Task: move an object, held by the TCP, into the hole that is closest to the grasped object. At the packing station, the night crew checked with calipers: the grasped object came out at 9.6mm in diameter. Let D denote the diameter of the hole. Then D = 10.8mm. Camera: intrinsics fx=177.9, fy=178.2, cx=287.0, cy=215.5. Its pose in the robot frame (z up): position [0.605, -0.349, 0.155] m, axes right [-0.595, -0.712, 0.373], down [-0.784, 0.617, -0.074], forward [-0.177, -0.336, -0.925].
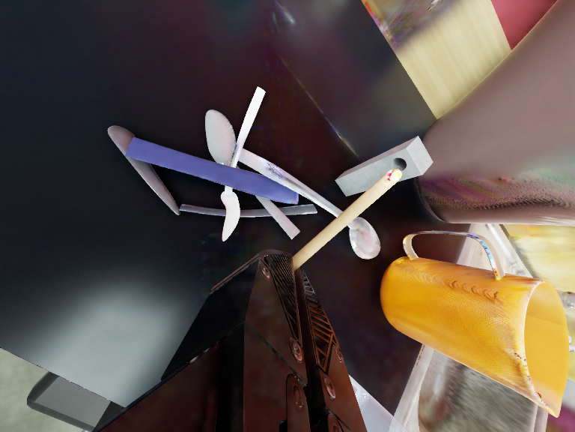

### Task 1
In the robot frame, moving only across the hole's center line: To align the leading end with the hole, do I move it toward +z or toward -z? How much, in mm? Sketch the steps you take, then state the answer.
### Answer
Move to the right ≈ -3.3 mm, along [-0.89, 0.00, 0.45]
Move further from the camera ≈ 0.1 mm, along [-0.45, 0.00, -0.89]
z: -3.3 × 0.45 + 0.1 × -0.89 = -1.6 mm
=> -z, 1.6 mm
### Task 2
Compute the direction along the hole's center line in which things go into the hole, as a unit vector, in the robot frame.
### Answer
[0.00, -1.00, 0.00]
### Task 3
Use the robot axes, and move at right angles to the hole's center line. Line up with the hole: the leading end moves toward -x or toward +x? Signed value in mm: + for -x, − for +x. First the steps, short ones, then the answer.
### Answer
Move to the right ≈ -3.3 mm, along [-0.89, 0.00, 0.45]
Move further from the camera ≈ 0.1 mm, along [-0.45, 0.00, -0.89]
x: -3.3 × -0.89 + 0.1 × -0.45 = 2.9 mm
=> -2.9
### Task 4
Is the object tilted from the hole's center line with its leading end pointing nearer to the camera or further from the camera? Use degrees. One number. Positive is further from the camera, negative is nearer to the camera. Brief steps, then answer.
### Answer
If it were straight, the object would be seen about 39° from end-on
It's seen about 50° from end-on
Its rear end leans 50 - 39 = 11° further from the camera, so its leading end points nearer to the camera
=> -11
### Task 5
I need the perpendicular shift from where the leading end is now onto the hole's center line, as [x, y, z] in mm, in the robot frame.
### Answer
[2.9, 0.0, -1.5]
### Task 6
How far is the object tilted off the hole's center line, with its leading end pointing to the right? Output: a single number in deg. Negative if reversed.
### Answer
4
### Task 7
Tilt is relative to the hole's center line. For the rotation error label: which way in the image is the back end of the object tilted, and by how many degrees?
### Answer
Left, 4°
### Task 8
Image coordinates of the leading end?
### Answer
(398, 171)
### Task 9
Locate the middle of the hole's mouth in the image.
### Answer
(398, 164)
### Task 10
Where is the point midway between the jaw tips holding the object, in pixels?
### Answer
(279, 272)
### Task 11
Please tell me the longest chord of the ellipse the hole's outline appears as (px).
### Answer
16 px
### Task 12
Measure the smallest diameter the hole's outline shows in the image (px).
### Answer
13 px
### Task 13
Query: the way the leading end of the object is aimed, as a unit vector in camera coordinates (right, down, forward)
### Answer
[0.76, -0.63, 0.14]
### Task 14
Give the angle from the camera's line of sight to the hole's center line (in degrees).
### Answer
38°
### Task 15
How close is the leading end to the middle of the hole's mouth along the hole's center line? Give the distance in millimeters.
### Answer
5.8 mm
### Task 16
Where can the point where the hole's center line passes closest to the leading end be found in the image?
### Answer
(394, 168)
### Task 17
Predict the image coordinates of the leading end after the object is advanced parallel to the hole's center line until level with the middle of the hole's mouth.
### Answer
(402, 167)
